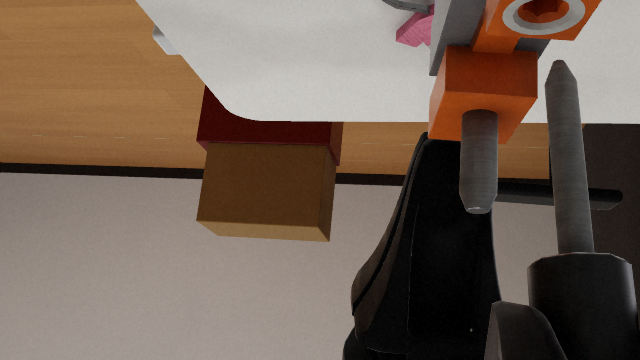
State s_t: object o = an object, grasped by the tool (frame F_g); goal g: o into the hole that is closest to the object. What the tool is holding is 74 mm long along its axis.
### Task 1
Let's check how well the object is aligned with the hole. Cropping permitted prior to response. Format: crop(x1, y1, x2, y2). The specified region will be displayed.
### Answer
crop(380, 0, 640, 260)
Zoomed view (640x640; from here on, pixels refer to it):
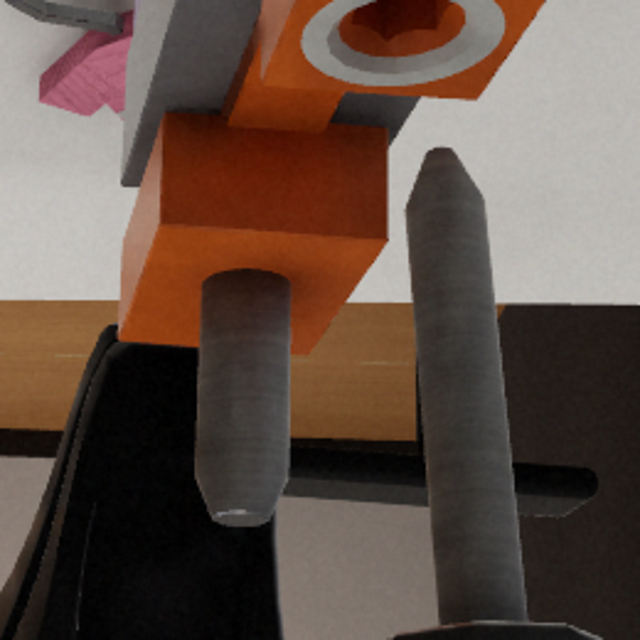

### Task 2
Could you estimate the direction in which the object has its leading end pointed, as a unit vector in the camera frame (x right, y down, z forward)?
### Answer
[0.04, -0.95, 0.32]

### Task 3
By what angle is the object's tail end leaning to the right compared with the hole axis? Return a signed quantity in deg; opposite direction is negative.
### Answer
+4

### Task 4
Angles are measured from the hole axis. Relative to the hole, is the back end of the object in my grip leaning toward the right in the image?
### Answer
Yes

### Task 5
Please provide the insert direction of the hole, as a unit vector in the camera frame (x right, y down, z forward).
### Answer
[0.10, -0.95, 0.30]

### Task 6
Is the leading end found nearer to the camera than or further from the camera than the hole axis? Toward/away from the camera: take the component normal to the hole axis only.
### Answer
further

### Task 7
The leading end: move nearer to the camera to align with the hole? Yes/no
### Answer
yes

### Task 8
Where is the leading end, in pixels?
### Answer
(439, 150)

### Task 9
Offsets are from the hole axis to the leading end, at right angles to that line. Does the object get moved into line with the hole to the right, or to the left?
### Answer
left

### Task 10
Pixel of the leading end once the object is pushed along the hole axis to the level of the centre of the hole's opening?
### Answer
(438, 81)

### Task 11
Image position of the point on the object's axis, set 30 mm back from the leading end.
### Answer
(472, 509)

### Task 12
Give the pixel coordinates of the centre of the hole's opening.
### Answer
(401, 36)

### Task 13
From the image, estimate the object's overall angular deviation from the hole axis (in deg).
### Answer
4 degrees

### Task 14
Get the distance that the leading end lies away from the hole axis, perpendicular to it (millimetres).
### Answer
7.8 mm
